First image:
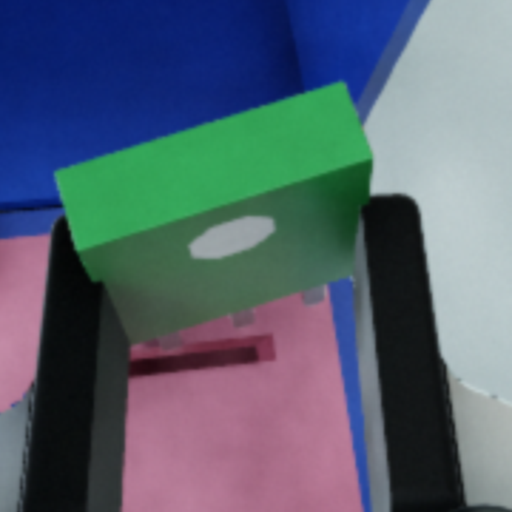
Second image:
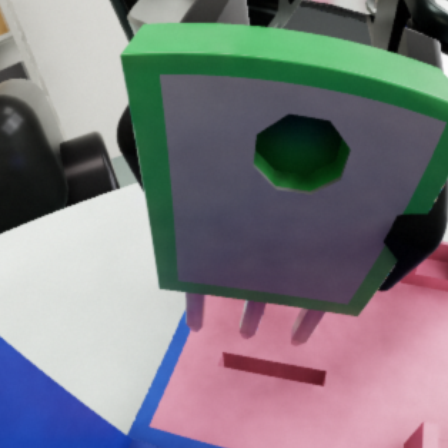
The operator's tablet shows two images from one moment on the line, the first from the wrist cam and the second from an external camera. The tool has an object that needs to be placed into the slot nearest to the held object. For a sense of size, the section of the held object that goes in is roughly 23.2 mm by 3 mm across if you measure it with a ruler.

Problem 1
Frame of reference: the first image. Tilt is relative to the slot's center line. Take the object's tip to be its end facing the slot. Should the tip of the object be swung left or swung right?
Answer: It should be swung left.
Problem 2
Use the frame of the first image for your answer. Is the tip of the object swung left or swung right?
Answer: It's swung right.
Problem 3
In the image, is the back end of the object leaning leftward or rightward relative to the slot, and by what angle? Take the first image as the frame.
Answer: Leftward, 13.2°
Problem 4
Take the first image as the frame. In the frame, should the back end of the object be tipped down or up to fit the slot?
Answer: down
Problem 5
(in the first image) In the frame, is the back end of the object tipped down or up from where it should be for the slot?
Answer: up
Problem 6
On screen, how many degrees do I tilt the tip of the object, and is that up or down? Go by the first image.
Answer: 7.9°, up
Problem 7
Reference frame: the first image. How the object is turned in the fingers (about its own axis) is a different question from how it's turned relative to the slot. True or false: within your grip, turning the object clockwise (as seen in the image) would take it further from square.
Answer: False
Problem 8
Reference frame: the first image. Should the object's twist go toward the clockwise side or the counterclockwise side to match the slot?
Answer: clockwise
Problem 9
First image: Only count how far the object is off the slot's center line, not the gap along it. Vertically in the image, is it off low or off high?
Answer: High
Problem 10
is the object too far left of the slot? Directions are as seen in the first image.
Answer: no
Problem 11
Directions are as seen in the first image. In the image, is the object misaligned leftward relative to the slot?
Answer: No
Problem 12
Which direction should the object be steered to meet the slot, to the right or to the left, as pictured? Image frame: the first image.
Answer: It should be steered to the left.
